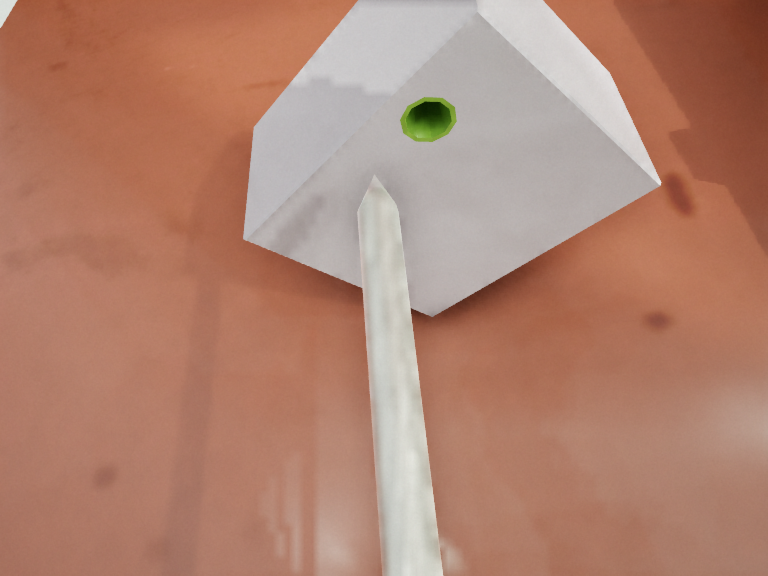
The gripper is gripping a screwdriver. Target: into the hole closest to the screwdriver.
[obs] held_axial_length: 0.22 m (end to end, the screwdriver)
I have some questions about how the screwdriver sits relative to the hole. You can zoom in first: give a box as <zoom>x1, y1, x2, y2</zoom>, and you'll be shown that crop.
<zoom>160, 30, 520, 390</zoom>
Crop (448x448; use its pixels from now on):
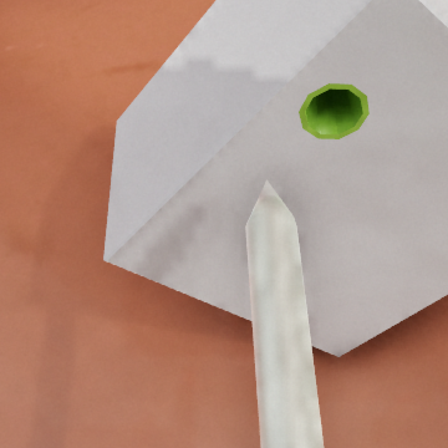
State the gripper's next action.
Move the screwdriver 7.5 mm right. Then slide it straight in.
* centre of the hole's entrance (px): [334, 112]
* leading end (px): [266, 179]
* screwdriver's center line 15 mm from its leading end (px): [278, 307]
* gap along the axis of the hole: 8.5 mm
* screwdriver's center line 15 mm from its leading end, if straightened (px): [276, 306]
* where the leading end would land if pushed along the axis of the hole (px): [262, 120]
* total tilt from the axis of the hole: 1 degree
